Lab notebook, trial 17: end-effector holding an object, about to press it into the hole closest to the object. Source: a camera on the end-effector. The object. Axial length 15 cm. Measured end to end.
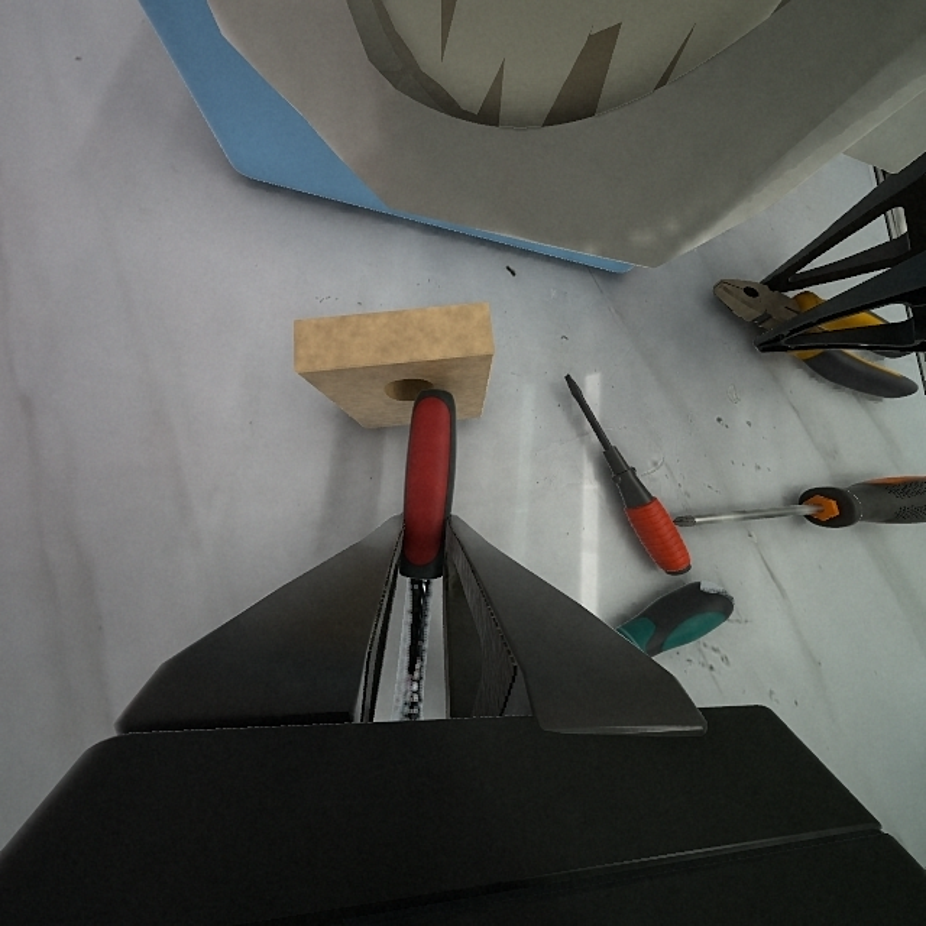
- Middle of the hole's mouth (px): [410, 390]
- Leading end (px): [436, 391]
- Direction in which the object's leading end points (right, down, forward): [0.08, -0.98, 0.17]
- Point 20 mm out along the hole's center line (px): [414, 441]
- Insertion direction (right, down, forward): [-0.10, -0.98, 0.16]
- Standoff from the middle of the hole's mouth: 0.9 mm
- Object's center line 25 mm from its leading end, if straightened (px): [442, 454]
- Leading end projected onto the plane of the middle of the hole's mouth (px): [436, 389]

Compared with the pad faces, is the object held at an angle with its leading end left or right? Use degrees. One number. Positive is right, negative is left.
-1

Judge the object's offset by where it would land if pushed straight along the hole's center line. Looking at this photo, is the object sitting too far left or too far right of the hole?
It's sitting too far right.

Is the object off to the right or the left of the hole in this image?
The right

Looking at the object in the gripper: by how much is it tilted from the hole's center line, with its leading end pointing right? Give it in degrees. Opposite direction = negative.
+10
